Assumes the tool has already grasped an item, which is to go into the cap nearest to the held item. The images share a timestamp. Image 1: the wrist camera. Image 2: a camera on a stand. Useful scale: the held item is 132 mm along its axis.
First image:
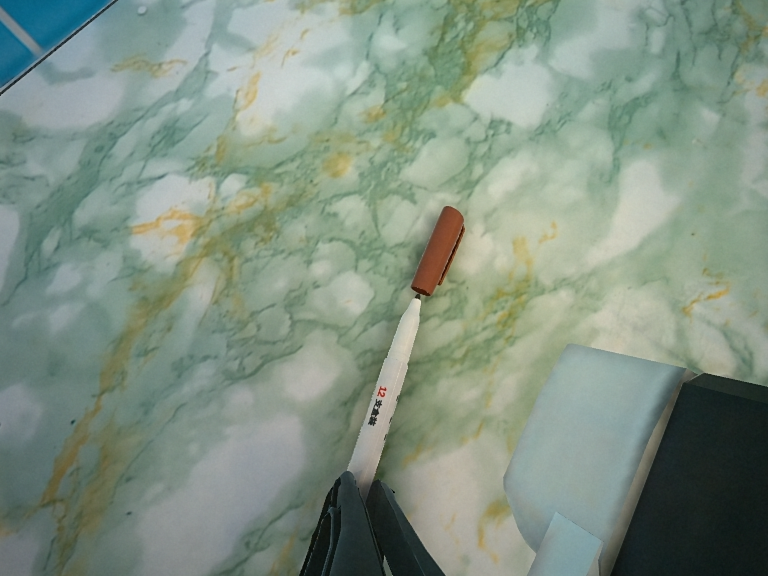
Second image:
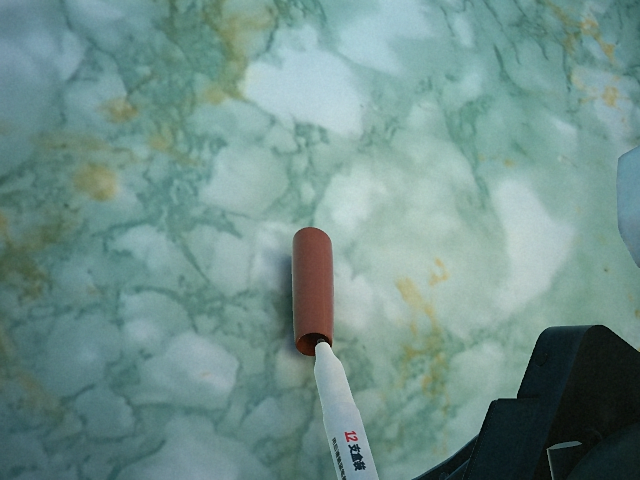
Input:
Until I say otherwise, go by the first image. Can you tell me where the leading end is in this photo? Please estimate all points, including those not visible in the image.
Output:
[418, 293]
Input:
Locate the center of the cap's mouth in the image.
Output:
[420, 291]
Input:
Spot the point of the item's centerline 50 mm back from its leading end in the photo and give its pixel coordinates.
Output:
[383, 403]
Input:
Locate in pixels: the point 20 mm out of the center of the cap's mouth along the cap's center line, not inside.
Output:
[403, 331]
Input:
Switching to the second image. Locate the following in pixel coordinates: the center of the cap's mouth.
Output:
[313, 344]
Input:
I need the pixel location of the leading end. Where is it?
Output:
[320, 339]
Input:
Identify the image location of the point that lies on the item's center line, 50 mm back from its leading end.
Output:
[352, 459]
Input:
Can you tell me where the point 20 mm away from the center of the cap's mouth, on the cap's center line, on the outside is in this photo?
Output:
[314, 397]
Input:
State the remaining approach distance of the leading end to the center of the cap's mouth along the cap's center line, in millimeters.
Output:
2.5 mm
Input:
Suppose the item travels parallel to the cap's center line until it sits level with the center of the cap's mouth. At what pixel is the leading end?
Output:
[320, 333]
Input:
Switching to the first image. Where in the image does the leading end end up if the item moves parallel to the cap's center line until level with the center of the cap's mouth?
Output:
[421, 288]
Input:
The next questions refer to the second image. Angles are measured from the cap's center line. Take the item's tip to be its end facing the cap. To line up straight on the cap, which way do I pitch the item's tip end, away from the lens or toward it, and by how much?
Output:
Toward the lens, 8°
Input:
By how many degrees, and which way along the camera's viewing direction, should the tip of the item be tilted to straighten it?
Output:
8° toward the camera
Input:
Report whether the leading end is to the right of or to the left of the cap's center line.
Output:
Right
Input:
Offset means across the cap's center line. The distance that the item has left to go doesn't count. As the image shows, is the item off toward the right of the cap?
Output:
Yes
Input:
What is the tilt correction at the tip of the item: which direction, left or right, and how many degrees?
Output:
Right, 9°
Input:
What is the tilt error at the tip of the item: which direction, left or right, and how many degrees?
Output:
Left, 9°
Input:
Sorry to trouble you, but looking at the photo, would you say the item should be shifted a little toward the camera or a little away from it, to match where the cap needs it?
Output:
away
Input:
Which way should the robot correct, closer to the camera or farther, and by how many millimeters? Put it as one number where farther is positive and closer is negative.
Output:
+4.6 mm
